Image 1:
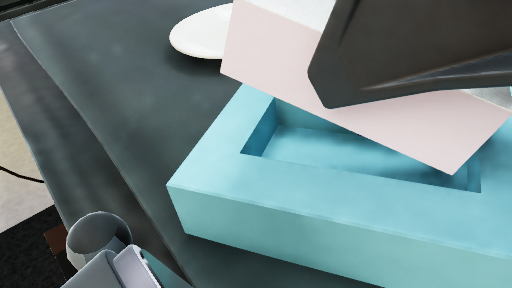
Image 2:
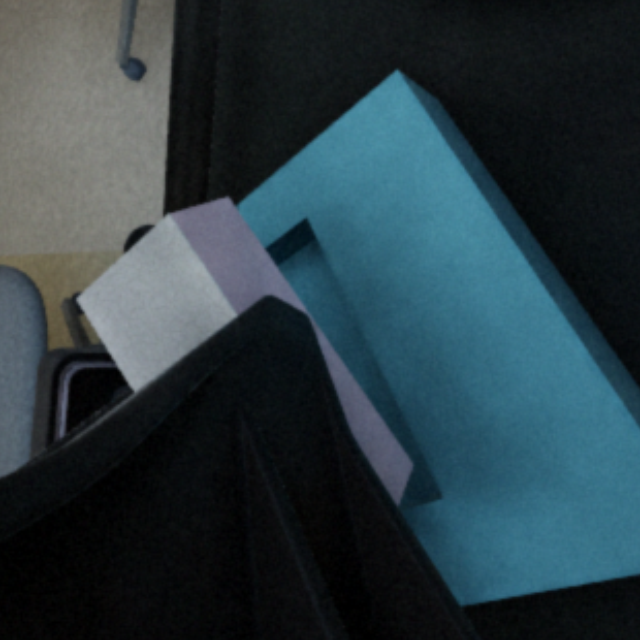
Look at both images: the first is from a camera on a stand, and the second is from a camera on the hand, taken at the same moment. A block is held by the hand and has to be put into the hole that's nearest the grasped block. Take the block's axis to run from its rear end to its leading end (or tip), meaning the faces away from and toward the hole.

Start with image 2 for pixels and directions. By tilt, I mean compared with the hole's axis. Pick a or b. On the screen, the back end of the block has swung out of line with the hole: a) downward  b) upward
a
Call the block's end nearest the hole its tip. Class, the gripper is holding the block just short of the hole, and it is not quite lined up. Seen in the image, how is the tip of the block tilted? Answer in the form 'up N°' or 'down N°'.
up 20°
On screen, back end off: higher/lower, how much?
Lower, 20°
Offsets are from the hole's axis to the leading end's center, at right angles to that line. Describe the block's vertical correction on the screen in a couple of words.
Move it down
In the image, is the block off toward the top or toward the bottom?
Top
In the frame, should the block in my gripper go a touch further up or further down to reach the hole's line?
down
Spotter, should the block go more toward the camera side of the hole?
Yes
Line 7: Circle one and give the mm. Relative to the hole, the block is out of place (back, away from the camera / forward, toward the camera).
Back, away from the camera, 1.5 mm
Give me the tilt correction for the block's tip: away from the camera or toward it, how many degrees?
Toward the camera, 8°
